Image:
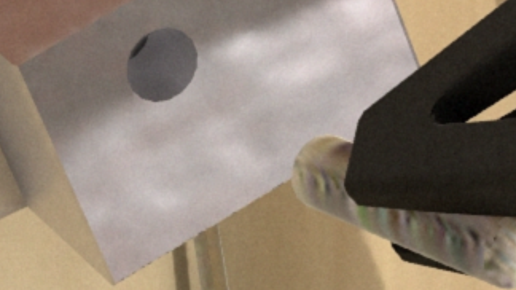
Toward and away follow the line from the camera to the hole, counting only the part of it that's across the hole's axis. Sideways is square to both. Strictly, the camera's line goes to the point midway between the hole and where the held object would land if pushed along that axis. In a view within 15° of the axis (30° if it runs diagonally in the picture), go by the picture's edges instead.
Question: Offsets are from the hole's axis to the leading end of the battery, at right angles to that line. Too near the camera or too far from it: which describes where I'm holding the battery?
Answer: Too far from it.
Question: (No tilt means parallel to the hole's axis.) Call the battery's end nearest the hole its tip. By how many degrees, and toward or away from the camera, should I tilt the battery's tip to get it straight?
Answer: 3 degrees, away from the camera.
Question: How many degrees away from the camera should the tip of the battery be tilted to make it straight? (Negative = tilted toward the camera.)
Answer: 3°
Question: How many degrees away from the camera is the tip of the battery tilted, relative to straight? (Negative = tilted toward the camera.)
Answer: -3°
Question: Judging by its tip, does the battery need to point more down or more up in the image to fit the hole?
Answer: up
